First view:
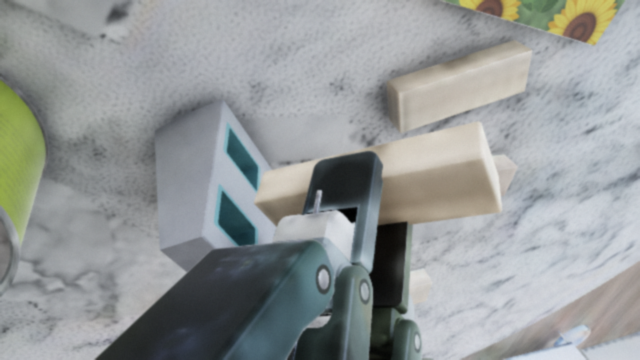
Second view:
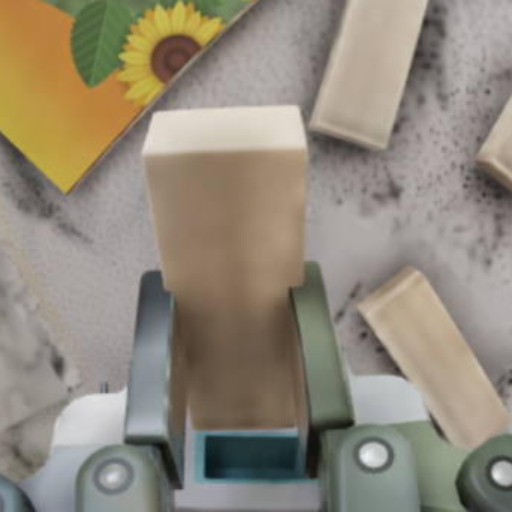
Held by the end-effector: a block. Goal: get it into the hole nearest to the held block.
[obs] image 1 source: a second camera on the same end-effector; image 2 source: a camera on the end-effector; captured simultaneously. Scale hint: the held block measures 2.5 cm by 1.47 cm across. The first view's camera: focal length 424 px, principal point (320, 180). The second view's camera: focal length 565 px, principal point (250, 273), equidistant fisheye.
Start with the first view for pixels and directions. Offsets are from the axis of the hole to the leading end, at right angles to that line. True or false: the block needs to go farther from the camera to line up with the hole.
True
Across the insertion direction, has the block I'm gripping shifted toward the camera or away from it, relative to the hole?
It has shifted toward the camera.
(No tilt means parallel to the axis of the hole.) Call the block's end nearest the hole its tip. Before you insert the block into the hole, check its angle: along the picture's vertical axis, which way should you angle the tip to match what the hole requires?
Down
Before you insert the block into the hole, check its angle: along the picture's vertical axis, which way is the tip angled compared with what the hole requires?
Up
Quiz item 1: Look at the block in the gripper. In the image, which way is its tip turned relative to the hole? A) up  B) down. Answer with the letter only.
A
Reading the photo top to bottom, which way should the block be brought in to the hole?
Toward the bottom
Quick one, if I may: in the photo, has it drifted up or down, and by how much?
Up, 2.4 mm
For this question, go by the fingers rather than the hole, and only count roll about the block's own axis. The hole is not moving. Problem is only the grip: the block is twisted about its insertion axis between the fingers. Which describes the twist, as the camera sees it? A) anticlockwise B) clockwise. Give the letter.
B
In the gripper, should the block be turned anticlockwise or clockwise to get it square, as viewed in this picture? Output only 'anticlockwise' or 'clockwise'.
anticlockwise
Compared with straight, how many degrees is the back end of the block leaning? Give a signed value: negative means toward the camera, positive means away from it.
-15°
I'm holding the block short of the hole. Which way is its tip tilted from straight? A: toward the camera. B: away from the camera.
B
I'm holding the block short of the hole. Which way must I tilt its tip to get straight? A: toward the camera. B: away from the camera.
A
